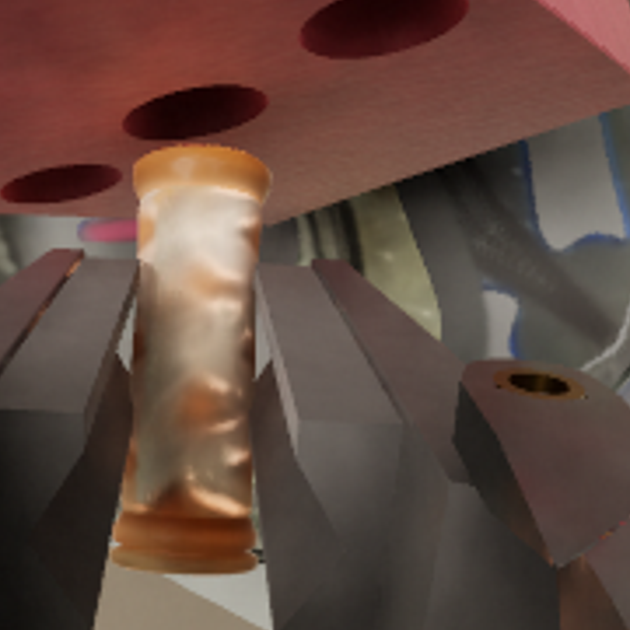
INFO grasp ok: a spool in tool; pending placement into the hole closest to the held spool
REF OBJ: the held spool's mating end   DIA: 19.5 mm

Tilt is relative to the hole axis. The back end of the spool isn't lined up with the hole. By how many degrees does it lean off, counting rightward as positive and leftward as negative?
-12°
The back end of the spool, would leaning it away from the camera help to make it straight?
Yes
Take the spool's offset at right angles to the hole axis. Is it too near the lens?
No
